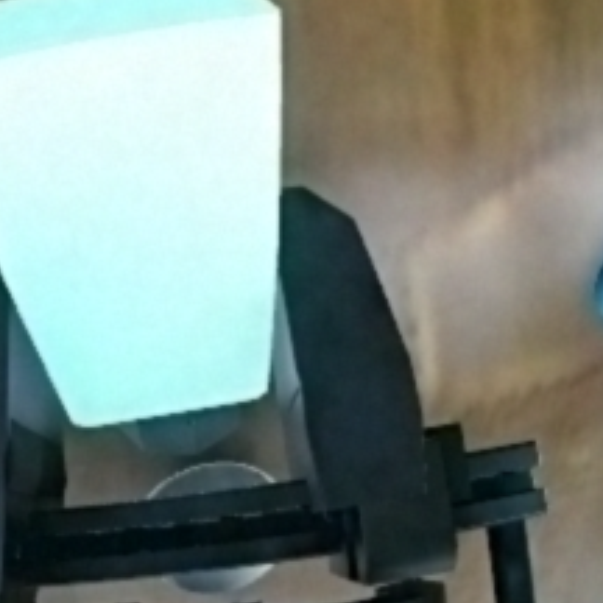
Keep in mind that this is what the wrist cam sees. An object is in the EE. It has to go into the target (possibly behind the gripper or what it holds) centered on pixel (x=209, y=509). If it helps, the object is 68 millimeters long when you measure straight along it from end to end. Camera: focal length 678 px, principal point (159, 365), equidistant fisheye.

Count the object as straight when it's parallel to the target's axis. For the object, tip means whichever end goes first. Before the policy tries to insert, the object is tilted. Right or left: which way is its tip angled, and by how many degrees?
Left, 4 degrees
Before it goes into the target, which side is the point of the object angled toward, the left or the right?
It's angled toward the left.
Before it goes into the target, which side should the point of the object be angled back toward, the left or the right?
It should be angled back toward the right.
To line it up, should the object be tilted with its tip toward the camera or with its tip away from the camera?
Tilt it 12° with its tip toward the camera.
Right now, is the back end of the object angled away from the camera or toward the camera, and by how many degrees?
Toward the camera, 12 degrees
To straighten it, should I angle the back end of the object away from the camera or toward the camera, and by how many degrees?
Away from the camera, 12 degrees
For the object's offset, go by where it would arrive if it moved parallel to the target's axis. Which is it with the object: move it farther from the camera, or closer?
Move it closer to the camera, 3.9 mm.
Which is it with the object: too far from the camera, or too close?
Too far from the camera, 3.9 mm.
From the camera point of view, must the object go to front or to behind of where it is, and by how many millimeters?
To front, 3.9 mm
